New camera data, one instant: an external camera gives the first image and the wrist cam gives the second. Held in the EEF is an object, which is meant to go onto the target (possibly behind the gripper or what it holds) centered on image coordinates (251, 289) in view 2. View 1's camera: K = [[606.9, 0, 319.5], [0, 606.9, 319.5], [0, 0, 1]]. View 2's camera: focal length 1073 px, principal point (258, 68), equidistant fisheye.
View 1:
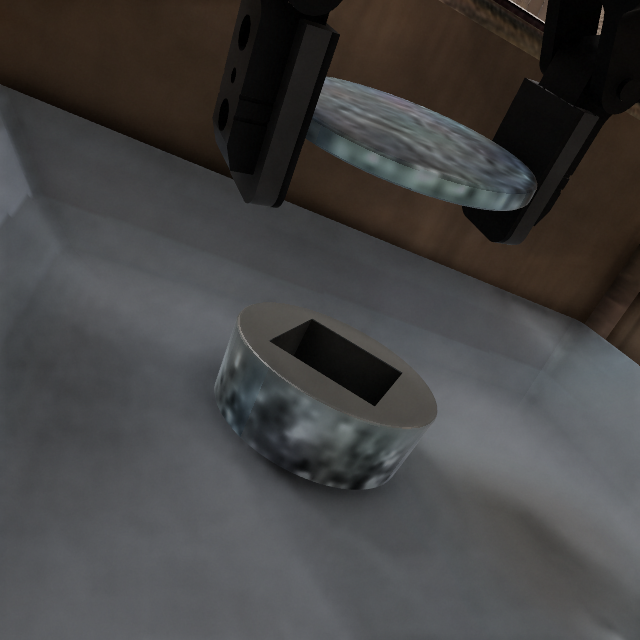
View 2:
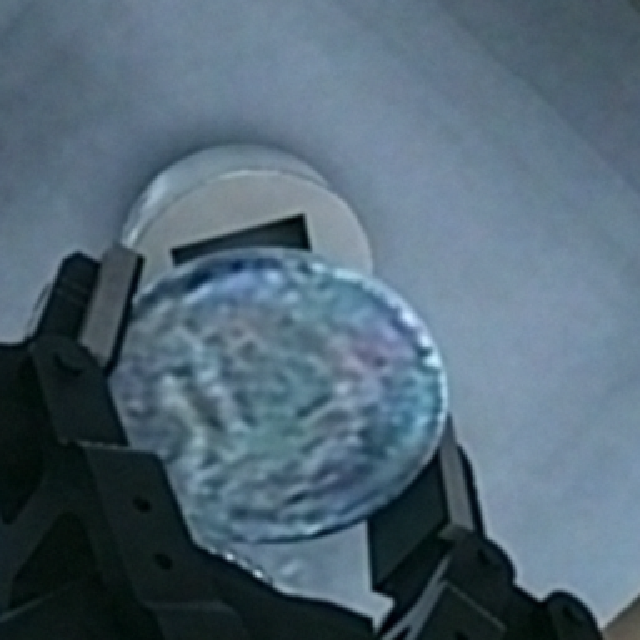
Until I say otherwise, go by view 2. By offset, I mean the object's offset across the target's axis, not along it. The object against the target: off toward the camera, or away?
toward the camera
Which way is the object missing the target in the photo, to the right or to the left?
It's missing it to the left.
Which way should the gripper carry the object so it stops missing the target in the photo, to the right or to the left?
It should carry it to the right.
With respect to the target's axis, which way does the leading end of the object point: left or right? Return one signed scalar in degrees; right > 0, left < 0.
12
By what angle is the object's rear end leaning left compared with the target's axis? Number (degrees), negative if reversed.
12
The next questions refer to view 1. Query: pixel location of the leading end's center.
(401, 146)
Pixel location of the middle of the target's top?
(340, 357)
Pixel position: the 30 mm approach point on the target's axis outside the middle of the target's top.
(390, 262)
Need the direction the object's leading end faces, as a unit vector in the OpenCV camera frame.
[-0.32, 0.80, 0.51]
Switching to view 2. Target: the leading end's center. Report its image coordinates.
(266, 401)
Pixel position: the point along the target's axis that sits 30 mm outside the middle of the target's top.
(279, 356)
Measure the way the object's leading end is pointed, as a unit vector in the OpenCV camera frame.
[0.01, -0.31, 0.95]
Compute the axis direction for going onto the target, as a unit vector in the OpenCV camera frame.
[-0.20, -0.28, 0.94]
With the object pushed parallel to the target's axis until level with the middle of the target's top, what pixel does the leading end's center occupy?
(214, 263)
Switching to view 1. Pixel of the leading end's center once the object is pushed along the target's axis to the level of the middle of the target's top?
(302, 345)
